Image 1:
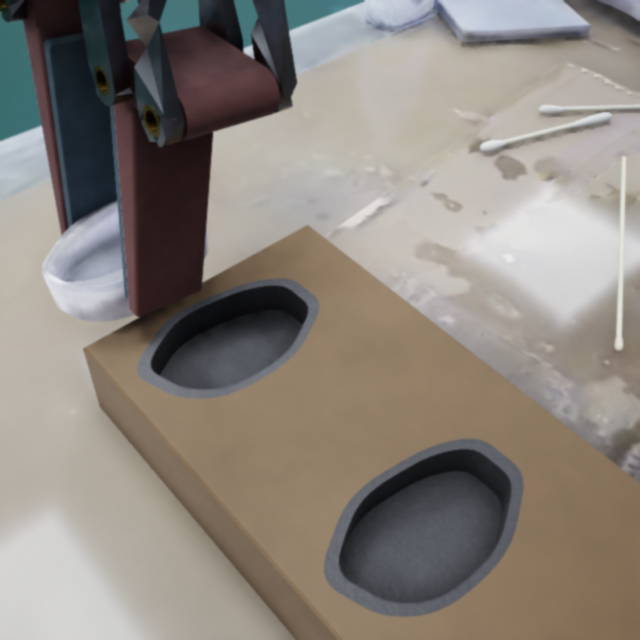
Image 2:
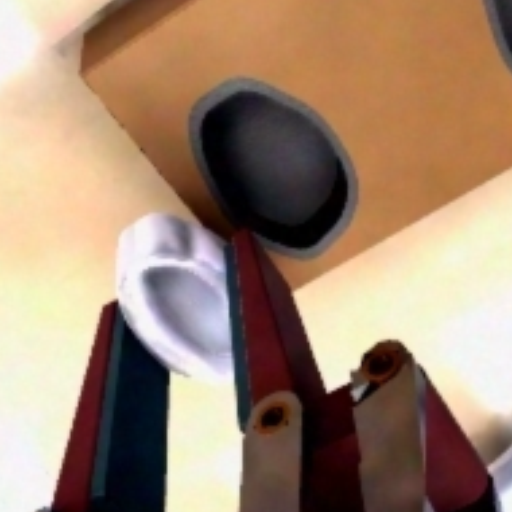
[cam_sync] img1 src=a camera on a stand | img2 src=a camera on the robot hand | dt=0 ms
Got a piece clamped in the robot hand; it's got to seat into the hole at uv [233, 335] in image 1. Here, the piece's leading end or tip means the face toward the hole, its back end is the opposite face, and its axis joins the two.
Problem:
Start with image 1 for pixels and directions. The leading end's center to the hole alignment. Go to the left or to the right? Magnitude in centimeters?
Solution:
Right, 2.53 cm

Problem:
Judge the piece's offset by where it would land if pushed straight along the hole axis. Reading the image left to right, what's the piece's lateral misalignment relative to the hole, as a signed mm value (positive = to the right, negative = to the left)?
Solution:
-25.3 mm
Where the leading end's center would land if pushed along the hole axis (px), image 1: [138, 288]
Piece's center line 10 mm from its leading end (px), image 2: [195, 308]
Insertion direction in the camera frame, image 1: [-0.05, 0.67, 0.74]
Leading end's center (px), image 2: [192, 280]

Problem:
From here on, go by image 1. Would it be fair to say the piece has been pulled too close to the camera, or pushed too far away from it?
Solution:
pushed

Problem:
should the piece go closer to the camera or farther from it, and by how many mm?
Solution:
closer to the camera, 23.1 mm
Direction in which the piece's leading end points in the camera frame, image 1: [0.00, 0.66, 0.75]
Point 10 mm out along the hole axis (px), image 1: [232, 311]
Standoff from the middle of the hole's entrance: 0.59 cm
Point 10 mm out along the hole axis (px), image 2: [284, 194]
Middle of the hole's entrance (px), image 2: [277, 173]
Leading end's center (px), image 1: [136, 274]
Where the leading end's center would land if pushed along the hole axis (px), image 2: [190, 266]
